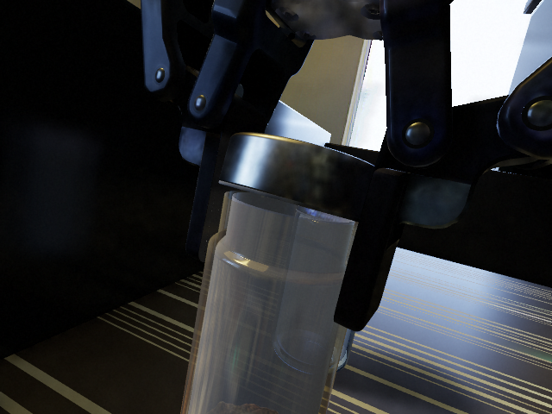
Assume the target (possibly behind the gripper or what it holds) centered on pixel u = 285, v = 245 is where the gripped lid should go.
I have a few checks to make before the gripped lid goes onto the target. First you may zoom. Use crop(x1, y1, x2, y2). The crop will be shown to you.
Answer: crop(110, 80, 410, 380)
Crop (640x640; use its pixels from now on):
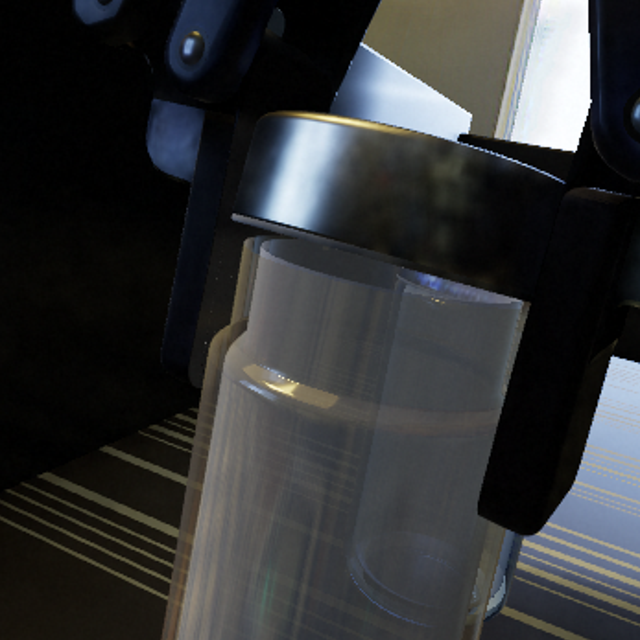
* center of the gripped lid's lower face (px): (395, 265)
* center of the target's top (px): (374, 353)
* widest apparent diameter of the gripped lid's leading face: 347 px
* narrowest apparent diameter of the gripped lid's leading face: 2 px
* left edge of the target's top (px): (222, 321)
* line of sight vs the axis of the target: 75 degrees
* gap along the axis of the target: 12.2 mm
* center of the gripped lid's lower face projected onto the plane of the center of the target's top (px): (377, 354)
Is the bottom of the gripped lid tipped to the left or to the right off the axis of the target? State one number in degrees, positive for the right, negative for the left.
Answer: -4
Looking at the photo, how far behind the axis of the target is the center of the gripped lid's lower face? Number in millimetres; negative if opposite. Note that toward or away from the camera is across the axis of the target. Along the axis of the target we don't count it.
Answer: -0.2
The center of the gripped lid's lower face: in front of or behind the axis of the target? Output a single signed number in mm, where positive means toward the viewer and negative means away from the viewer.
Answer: +0.2
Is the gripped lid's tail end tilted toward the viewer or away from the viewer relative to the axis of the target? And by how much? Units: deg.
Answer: 8 degrees away
